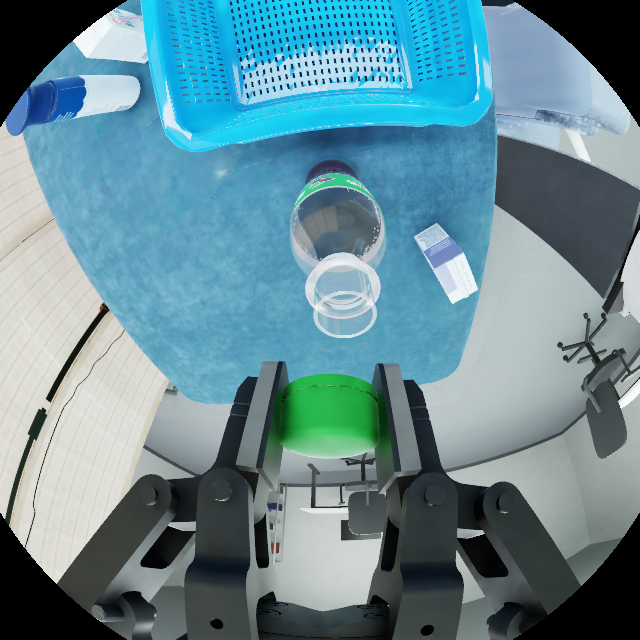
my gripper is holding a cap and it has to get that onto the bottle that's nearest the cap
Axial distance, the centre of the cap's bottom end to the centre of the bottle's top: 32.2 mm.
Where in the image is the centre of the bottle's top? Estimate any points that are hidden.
x=345, y=316
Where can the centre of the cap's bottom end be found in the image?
x=329, y=398
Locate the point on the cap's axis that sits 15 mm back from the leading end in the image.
x=329, y=442
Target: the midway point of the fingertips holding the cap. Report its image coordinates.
x=330, y=394
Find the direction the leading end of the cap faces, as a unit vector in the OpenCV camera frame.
[0.03, -0.72, 0.69]
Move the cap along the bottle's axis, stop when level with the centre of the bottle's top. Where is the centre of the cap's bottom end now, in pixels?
x=329, y=328
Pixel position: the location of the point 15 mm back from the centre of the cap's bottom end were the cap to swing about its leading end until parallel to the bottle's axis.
x=329, y=441
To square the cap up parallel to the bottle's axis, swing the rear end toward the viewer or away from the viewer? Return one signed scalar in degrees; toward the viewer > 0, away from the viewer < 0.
+3
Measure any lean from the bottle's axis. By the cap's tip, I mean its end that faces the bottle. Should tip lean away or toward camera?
away
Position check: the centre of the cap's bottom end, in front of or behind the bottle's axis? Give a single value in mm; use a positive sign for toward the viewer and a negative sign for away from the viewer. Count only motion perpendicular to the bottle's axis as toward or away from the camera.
-6.0
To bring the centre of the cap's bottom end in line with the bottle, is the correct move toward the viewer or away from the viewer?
toward
